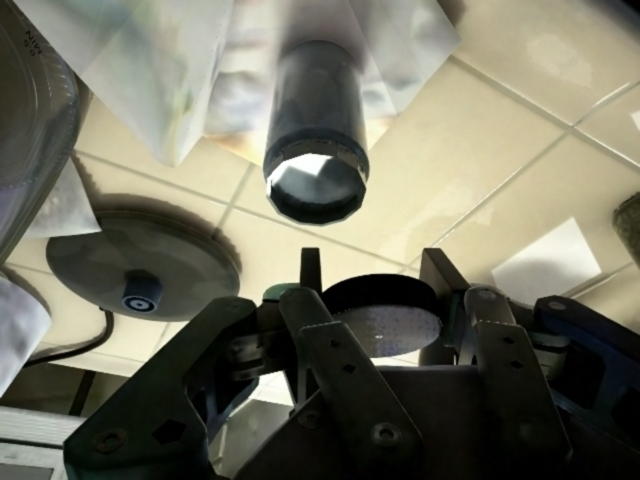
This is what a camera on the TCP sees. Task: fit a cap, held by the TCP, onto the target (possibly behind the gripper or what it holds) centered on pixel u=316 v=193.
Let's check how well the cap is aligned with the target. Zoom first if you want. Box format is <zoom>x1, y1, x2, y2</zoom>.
<zoom>200, 160, 510, 470</zoom>
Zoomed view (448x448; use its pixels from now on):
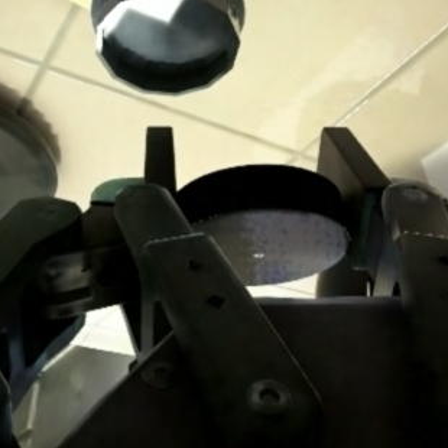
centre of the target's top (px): (167, 48)
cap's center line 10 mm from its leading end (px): (257, 245)
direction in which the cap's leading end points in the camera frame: [-0.01, -0.80, 0.60]
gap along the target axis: 35.0 mm
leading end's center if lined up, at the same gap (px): (165, 156)
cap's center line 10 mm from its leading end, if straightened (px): (256, 244)
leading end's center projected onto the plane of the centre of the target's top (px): (244, 105)
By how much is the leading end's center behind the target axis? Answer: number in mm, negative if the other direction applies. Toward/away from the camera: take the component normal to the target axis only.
24.5
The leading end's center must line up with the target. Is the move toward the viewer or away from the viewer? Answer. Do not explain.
toward
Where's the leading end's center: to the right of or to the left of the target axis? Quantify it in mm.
20.6 mm right
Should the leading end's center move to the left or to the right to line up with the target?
left
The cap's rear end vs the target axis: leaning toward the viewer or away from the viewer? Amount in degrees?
3° away
